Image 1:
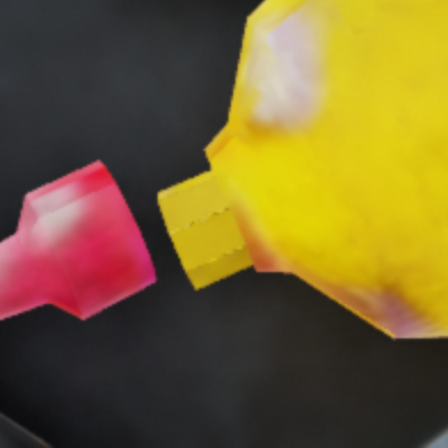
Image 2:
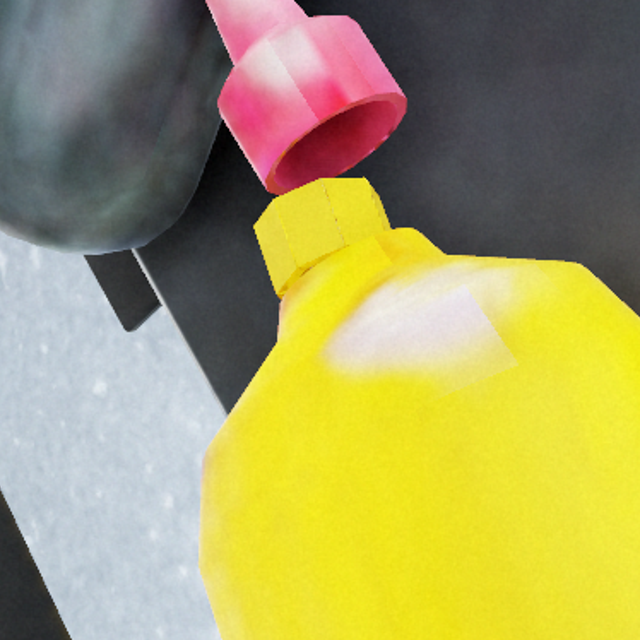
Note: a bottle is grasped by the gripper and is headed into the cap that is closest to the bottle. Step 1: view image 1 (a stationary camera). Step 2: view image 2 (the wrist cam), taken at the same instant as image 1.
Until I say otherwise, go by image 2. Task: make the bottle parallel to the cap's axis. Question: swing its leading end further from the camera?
no

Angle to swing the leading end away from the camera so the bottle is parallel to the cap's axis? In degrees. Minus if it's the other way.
-10

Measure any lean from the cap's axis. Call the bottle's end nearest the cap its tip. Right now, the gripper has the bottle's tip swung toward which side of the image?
Right

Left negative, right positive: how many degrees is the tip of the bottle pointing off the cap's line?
10°

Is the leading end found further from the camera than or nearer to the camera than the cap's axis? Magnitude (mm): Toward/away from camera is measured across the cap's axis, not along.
1.6 mm further

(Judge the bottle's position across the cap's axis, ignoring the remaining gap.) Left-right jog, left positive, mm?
-6.0 mm

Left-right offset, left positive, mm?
6.0 mm
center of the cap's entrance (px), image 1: [125, 222]
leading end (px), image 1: [176, 240]
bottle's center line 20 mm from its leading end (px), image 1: [301, 186]
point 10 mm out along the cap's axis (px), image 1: [186, 193]
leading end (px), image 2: [317, 211]
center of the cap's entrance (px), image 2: [335, 144]
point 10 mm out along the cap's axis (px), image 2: [378, 214]
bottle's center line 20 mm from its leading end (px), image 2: [370, 361]
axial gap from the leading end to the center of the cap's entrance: 5.3 mm
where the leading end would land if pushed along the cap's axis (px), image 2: [294, 174]
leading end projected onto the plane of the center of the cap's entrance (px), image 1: [143, 256]
